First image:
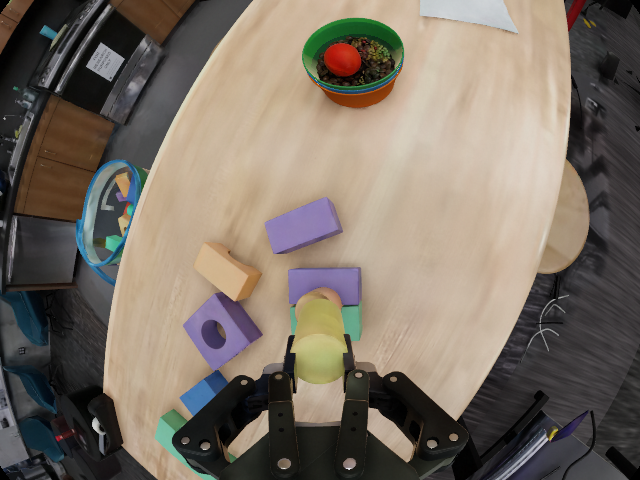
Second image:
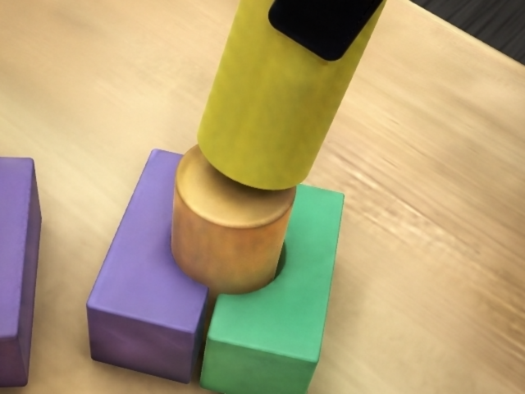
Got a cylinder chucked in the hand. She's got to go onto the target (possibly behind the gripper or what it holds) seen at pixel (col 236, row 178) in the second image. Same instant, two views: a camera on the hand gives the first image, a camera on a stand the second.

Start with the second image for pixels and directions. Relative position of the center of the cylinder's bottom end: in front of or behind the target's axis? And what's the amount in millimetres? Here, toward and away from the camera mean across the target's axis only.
behind, 7 mm
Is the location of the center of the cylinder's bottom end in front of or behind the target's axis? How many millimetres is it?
behind, 7 mm
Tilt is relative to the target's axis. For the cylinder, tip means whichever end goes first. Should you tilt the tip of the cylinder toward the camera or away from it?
away
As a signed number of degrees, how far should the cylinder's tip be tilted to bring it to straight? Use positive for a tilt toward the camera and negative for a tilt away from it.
-11°
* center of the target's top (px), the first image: [314, 313]
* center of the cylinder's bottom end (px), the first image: [320, 318]
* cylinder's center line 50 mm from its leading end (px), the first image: [319, 344]
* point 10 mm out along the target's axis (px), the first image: [311, 315]
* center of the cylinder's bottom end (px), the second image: [253, 150]
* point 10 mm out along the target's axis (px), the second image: [239, 158]
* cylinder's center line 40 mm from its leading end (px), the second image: [295, 45]
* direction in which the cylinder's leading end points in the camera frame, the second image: [-0.31, 0.72, 0.62]
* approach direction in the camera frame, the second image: [-0.13, 0.63, 0.77]
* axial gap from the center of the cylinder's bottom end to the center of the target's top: 7 mm
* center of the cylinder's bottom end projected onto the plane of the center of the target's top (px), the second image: [251, 165]
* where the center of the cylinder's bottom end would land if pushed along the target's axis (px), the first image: [322, 316]
